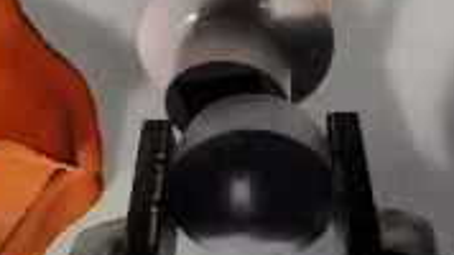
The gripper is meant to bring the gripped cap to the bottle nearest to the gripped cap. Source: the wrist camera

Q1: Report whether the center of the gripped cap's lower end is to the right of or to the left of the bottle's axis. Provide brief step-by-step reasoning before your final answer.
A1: Leading end at (254, 154), bottle at (226, 107)
Gap along the axis ≈ 7.9 mm
Pushed straight on, it lands at (255, 130)
Its miss has a component of 31.0 px to the right
Scale that way ≈ 3.88 px/mm
Offset = 31.0 / 3.88 = 8.0 mm
Final answer: right

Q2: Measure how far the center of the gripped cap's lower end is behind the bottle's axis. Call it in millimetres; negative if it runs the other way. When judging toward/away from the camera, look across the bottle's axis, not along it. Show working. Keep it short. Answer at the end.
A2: Leading end at (254, 154), bottle at (226, 107)
Gap along the axis ≈ 7.9 mm
Pushed straight on, it lands at (255, 130)
Its miss has a component of 20.2 px away from the viewer
Scale that way ≈ 2.69 px/mm
Offset = 20.2 / 2.69 = 7.5 mm
Final answer: 7.5

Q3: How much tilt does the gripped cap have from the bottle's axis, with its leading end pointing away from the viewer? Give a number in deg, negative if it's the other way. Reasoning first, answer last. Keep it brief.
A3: Leading end at (254, 154)
10 mm back along its center line: (253, 181)
If it were straight, that would be at (252, 186)
The difference has a component of 5.3 px toward the viewer
At about 2.66 px/mm, that's 5.3 / 2.66 = 2.0 mm
Its back end leans asin(2.0 / 10) = 12° that way, so its leading end points away from the viewer
Final answer: 12

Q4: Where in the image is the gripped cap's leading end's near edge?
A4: (260, 93)

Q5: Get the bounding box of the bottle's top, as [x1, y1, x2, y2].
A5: [164, 61, 289, 149]

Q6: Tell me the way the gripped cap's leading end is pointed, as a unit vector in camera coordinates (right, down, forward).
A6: [0.03, -0.43, 0.90]

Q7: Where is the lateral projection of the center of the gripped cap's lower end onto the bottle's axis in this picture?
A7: (224, 131)
